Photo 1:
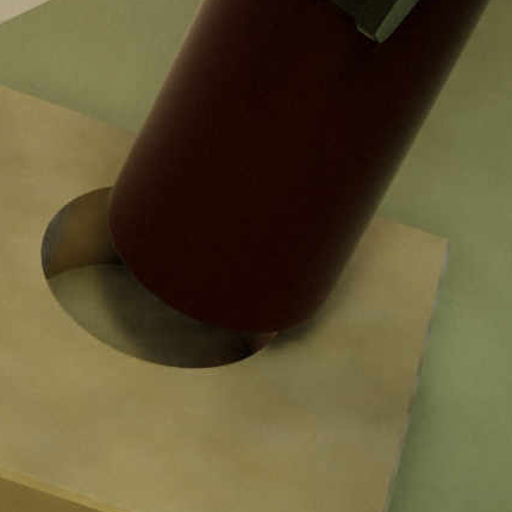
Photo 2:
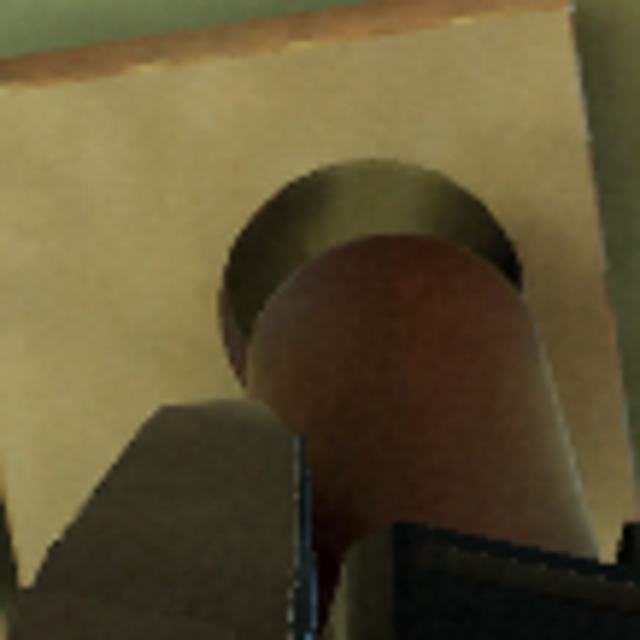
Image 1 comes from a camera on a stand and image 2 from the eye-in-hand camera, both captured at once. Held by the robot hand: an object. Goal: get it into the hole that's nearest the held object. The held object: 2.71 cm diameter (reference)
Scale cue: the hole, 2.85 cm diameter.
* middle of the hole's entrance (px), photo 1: [165, 274]
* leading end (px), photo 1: [219, 246]
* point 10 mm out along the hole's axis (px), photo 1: [187, 211]
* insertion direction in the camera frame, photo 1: [-0.28, 0.69, 0.66]
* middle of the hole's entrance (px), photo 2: [373, 310]
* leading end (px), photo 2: [395, 373]
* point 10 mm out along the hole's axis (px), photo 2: [372, 338]
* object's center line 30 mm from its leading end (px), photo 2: [409, 504]
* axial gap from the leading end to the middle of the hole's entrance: 5 mm
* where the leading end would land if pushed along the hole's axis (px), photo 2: [395, 357]
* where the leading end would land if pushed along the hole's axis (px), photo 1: [207, 280]

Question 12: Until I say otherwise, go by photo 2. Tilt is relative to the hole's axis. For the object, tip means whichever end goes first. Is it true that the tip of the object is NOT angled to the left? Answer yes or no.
no

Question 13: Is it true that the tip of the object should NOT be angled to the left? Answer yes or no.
yes

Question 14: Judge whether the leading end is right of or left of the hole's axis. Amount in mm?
right, 2 mm

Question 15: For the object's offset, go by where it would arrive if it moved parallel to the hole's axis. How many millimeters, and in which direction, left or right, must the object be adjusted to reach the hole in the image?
2 mm, left

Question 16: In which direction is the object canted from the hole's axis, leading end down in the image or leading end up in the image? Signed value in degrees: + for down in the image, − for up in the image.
-5

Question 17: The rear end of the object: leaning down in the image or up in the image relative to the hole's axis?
down

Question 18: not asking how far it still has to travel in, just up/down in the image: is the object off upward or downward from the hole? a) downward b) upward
a

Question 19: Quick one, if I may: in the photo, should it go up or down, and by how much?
Up, 4 mm
